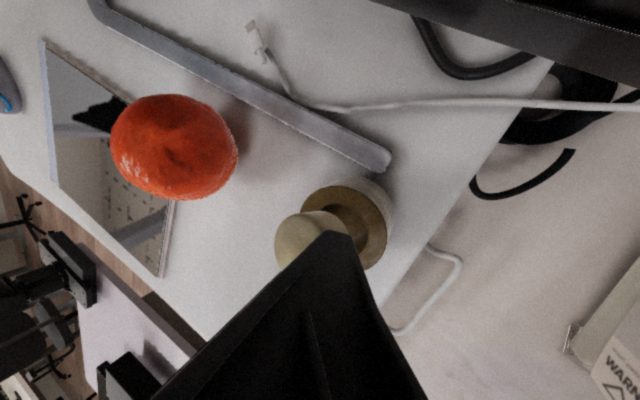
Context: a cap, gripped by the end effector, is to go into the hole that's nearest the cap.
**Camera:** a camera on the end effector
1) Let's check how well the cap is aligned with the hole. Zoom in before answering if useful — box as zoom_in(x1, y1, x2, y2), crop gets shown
zoom_in(250, 130, 420, 300)
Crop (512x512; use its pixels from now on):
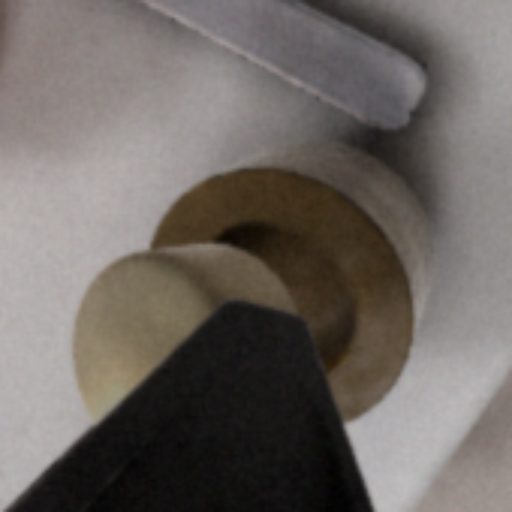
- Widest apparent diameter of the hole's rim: 179 px
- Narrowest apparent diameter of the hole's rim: 153 px
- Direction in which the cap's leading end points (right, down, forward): [0.57, -0.03, 0.82]
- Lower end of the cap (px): [217, 340]
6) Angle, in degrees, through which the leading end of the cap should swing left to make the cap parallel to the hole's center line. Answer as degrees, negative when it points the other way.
11.4
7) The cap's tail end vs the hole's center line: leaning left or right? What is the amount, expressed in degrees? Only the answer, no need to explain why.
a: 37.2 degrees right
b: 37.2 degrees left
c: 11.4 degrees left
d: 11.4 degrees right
c
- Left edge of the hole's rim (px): [187, 292]
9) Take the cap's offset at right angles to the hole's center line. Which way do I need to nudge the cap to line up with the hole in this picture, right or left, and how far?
Left, 2.0 mm
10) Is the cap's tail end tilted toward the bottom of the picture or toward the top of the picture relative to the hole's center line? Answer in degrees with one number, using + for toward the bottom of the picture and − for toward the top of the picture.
-11.5
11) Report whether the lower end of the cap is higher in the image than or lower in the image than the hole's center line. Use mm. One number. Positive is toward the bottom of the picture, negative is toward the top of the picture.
-6.8
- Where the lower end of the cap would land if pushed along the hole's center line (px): [277, 275]
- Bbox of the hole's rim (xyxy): [187, 221, 355, 387]
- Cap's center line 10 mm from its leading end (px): [177, 353]
